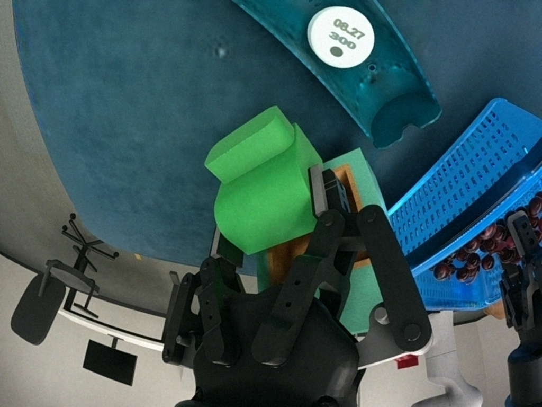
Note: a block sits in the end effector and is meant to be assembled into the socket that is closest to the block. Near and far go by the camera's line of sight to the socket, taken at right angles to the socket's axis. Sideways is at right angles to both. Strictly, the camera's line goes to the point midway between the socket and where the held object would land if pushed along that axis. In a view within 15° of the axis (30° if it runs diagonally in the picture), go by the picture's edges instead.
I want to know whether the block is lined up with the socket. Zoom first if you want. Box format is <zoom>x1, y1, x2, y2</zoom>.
<zoom>200, 110, 450, 360</zoom>
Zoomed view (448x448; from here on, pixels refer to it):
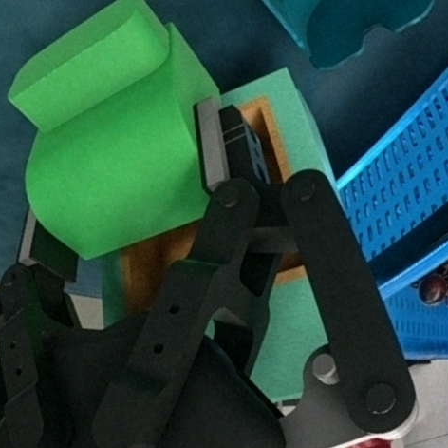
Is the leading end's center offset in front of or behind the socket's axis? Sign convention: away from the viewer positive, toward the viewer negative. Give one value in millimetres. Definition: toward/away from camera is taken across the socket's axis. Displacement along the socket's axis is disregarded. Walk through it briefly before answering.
Leading end at [156, 170], socket at [199, 206]
Gap along the axis ≈ 12.2 mm
Pushed straight in, it lands at [170, 182]
Its miss has a component of 38.3 px away from the viewer
Scale that way ≈ 2.05 px/mm
Offset = 38.3 / 2.05 = 18.7 mm
Answer: 18.7
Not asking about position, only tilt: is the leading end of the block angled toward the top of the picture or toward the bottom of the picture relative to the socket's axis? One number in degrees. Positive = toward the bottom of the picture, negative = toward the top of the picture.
7
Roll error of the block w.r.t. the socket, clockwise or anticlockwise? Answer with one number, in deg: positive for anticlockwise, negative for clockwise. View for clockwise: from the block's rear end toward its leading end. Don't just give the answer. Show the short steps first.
Across its leading end, its midline runs from [94, 198] to [227, 137]
Matched to the socket, that would run from [94, 197] to [227, 138]
So it's rolled about 1° anticlockwise
Answer: 1
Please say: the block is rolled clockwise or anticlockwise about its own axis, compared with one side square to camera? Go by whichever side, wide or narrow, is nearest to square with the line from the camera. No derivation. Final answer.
clockwise
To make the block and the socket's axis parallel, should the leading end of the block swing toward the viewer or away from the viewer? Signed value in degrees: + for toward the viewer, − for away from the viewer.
-14
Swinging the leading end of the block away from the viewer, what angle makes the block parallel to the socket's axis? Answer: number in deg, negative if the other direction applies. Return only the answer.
14
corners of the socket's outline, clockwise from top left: [120, 163], [260, 104], [305, 265], [133, 311]
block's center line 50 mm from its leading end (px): [73, 81]
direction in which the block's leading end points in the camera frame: [0.58, 0.60, 0.55]
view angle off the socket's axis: 32 degrees
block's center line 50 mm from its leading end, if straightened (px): [76, 105]
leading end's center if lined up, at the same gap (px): [186, 195]
